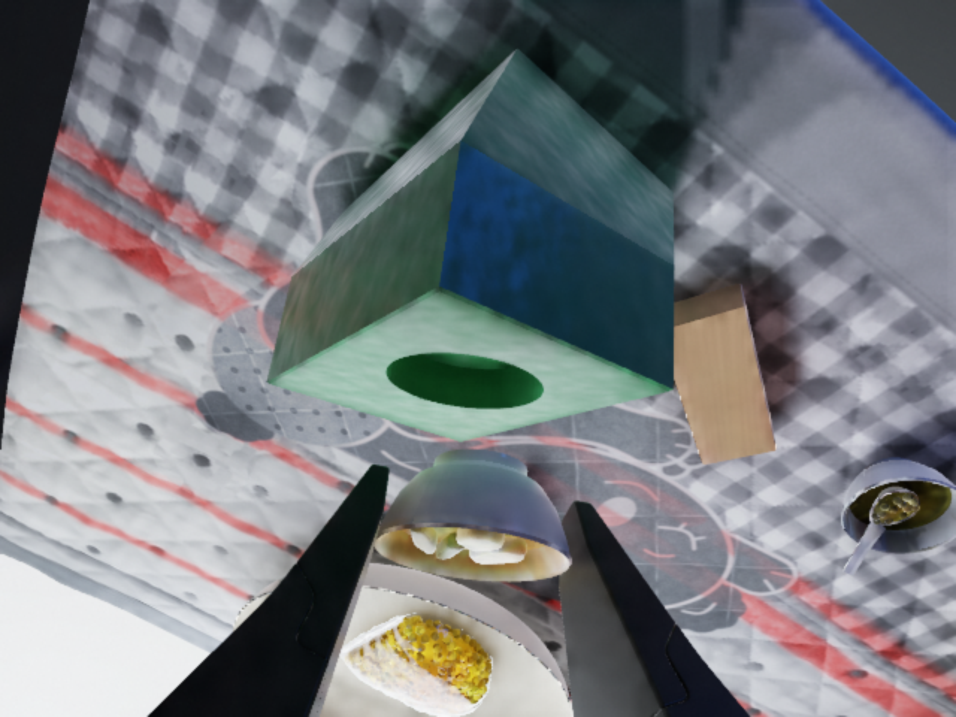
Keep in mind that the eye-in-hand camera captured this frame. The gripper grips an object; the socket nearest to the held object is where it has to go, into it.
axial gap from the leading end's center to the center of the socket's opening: 24.5 mm
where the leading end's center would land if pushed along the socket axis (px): [491, 367]
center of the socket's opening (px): [464, 383]
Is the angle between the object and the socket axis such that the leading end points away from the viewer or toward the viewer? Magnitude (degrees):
8° away
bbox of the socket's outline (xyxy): [386, 352, 543, 408]
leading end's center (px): [480, 467]
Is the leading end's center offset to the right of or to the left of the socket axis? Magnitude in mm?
6.3 mm right
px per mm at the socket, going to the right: 3.9
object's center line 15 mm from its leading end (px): [474, 532]
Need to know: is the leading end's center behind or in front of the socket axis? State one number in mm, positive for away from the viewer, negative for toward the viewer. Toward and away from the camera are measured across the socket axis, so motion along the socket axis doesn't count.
-14.2
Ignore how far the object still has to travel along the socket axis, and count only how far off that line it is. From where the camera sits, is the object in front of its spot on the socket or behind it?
in front
